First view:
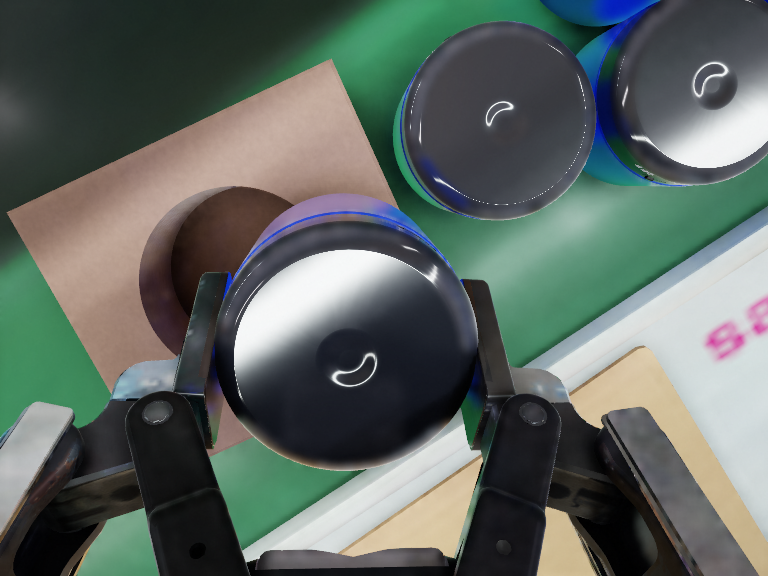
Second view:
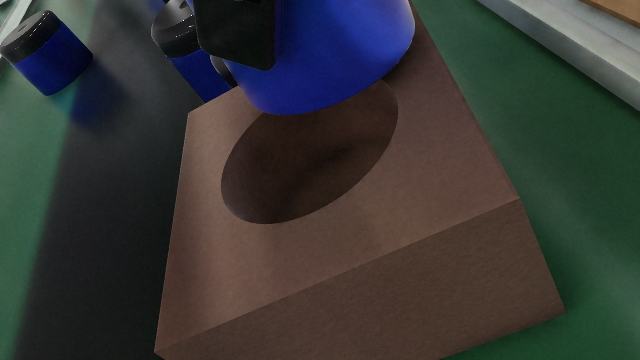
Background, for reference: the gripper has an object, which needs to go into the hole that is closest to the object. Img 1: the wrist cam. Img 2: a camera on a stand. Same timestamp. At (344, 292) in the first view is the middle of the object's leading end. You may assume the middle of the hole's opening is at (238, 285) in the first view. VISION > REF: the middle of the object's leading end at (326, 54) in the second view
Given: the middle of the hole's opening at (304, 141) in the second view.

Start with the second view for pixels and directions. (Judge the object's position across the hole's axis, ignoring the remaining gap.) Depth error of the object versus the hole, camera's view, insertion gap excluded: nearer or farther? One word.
farther

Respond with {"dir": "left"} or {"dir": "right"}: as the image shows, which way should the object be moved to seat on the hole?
{"dir": "left"}

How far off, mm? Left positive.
-20.7 mm

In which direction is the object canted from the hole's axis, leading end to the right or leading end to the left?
left

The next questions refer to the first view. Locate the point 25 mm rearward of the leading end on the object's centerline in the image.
(346, 318)

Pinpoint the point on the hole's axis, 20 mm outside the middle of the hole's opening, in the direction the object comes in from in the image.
(224, 297)

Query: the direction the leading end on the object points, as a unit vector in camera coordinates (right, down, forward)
[-0.08, -0.26, 0.96]

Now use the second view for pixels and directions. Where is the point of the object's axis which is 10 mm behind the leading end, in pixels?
(314, 28)

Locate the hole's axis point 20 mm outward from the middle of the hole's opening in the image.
(268, 93)

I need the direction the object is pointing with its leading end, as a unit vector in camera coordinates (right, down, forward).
[0.38, 0.67, 0.64]

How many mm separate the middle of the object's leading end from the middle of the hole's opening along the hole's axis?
6.8 mm

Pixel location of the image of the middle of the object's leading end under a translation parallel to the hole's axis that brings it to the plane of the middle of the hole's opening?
(336, 70)

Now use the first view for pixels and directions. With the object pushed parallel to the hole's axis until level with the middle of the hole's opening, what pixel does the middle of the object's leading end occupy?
(344, 288)
